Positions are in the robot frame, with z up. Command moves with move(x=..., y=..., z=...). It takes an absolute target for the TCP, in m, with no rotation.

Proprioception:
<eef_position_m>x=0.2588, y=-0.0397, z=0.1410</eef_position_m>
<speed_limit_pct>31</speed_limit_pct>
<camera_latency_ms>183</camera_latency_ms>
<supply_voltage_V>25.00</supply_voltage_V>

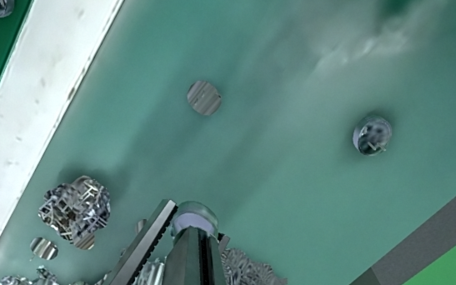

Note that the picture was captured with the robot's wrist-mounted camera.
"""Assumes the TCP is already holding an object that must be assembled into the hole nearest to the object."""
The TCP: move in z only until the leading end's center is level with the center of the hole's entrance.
move(x=0.2588, y=-0.0397, z=0.1284)
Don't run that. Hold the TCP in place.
move(x=0.2588, y=-0.0397, z=0.1410)
